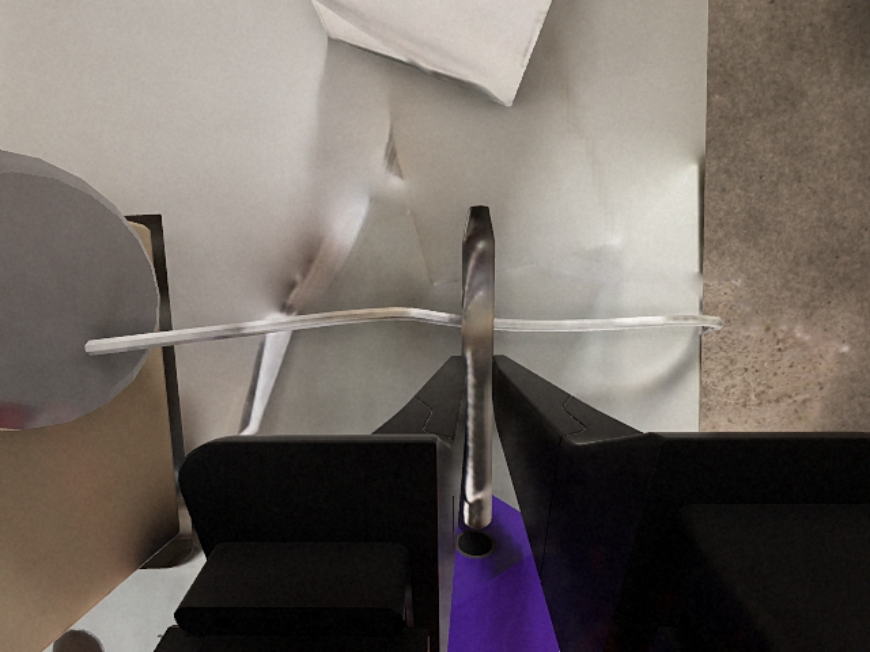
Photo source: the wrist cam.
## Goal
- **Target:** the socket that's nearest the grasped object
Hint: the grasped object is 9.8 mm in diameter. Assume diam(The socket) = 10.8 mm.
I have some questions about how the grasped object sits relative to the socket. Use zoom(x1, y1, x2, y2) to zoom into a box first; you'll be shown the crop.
zoom(390, 400, 580, 590)
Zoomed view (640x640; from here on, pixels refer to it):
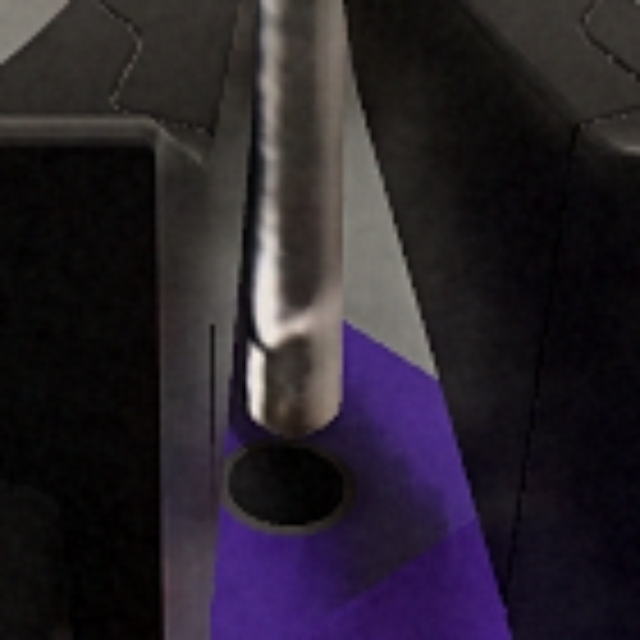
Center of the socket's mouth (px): (285, 483)
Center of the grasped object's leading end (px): (288, 416)
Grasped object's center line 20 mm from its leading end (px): (290, 223)
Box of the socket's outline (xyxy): [227, 445, 344, 526]
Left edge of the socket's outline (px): (226, 480)
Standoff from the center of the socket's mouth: 2.4 mm
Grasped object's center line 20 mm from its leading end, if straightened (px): (285, 219)
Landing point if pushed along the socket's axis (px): (289, 440)
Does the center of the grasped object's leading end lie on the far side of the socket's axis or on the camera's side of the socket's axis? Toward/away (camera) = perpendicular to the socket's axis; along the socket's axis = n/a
Far side
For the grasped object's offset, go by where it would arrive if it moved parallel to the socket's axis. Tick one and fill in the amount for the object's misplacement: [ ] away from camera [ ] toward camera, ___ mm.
Away from camera, 6.3 mm
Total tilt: 2°
